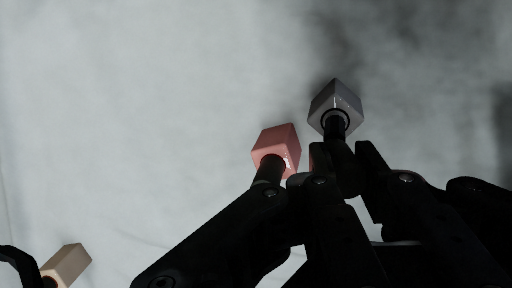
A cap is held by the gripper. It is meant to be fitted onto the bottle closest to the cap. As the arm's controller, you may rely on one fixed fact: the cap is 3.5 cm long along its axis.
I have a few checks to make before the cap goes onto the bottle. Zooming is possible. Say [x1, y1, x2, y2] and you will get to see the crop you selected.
[280, 110, 380, 210]
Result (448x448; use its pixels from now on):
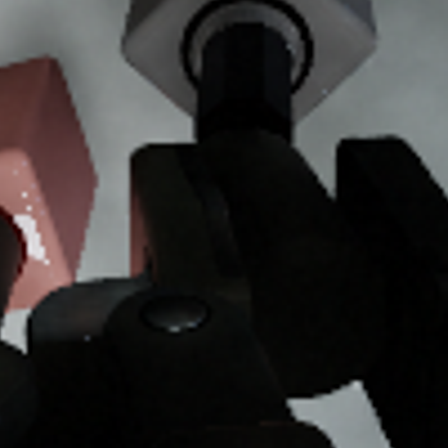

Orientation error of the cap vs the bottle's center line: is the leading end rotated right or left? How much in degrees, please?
10° left

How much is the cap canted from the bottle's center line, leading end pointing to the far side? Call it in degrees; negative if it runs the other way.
+6

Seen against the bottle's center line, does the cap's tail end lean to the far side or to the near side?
near side
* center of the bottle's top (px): (243, 143)
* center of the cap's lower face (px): (240, 197)
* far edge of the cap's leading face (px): (239, 266)
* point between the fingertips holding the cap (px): (262, 223)
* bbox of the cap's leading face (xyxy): [166, 127, 314, 266]
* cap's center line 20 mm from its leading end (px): (274, 262)
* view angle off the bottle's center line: 24°
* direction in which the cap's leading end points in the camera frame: [0.04, -0.30, 0.95]
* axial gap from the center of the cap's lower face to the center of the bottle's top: 16 mm
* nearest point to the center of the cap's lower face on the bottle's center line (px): (242, 198)
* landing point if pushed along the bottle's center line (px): (242, 143)
